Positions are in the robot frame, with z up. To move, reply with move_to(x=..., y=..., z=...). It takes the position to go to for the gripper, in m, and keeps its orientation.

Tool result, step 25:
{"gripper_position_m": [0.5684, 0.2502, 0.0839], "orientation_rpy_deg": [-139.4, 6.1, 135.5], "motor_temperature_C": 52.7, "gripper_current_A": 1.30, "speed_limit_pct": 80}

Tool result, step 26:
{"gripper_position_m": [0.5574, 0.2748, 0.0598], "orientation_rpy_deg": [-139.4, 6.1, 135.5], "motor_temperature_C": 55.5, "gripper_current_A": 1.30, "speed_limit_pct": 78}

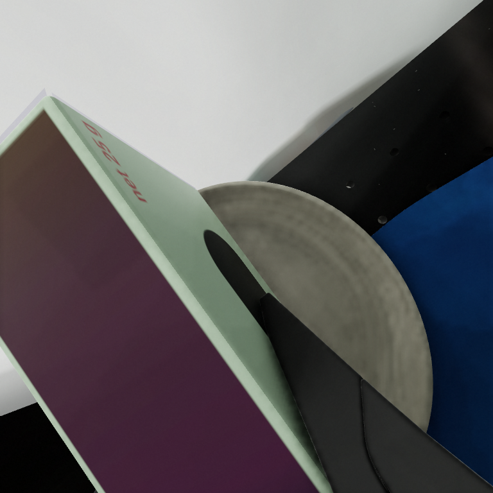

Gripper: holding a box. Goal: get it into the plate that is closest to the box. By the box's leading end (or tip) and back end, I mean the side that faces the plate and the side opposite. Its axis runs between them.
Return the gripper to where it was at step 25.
move_to(x=0.5684, y=0.2502, z=0.0839)
